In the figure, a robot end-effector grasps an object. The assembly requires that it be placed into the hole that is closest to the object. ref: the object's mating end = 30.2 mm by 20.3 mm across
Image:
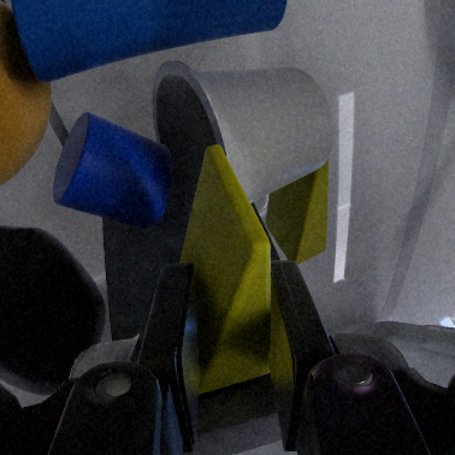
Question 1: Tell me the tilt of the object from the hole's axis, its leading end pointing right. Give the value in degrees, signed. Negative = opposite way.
-1
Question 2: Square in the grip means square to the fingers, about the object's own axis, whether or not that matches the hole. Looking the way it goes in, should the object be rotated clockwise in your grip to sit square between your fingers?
Yes
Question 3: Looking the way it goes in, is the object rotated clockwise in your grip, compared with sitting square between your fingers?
No
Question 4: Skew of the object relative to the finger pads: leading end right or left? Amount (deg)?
6° right
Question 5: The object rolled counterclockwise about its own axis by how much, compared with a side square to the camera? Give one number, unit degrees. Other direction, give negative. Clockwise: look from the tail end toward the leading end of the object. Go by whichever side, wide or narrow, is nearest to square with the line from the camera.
2
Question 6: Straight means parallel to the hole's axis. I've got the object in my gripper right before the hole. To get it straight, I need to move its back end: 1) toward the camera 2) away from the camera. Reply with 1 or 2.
1
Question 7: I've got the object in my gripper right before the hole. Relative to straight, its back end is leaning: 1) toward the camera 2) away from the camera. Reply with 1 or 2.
2
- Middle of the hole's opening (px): (209, 340)
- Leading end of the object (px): (217, 335)
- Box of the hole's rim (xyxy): [160, 284, 265, 405]
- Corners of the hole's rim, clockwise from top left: (160, 304), (232, 284), (265, 381), (182, 405)
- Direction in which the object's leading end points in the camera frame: [0.13, 0.68, 0.73]
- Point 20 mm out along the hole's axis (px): (195, 301)
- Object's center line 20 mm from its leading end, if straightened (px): (205, 294)
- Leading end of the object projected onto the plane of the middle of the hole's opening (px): (218, 338)
